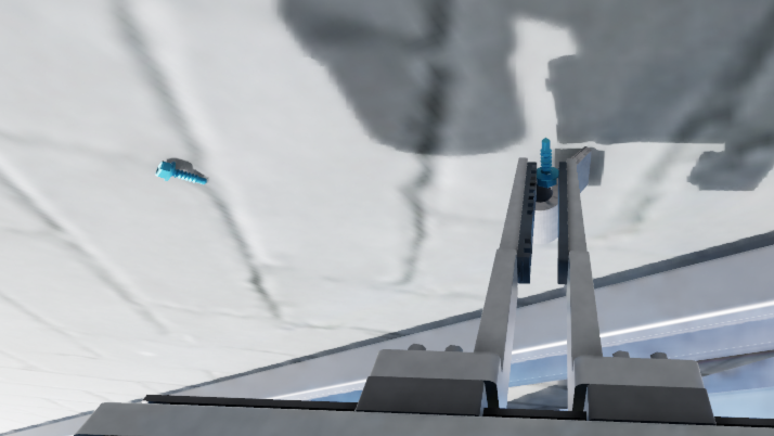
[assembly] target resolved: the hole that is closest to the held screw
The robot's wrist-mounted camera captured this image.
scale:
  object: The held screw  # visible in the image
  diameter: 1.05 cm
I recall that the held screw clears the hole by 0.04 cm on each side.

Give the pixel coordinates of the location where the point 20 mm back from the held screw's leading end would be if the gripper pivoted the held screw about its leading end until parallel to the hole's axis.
(546, 148)
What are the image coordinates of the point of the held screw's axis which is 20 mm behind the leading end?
(545, 139)
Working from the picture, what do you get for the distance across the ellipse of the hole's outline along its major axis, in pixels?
27 px
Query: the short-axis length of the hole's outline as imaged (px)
21 px
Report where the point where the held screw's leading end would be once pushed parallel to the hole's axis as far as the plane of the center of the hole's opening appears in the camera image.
(546, 192)
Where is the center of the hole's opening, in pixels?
(539, 191)
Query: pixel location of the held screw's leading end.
(546, 182)
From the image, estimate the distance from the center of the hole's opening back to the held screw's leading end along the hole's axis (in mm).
6 mm
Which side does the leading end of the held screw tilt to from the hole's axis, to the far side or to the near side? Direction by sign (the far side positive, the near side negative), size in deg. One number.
-17
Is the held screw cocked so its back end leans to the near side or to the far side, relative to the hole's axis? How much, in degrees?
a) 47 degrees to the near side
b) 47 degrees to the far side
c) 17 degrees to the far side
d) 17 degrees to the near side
c
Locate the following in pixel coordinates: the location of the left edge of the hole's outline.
(526, 192)
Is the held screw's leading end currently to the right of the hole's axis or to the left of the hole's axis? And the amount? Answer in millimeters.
Right, 3 mm
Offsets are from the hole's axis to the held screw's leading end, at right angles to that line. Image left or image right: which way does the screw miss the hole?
Image right
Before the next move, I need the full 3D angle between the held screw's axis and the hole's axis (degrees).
17 degrees
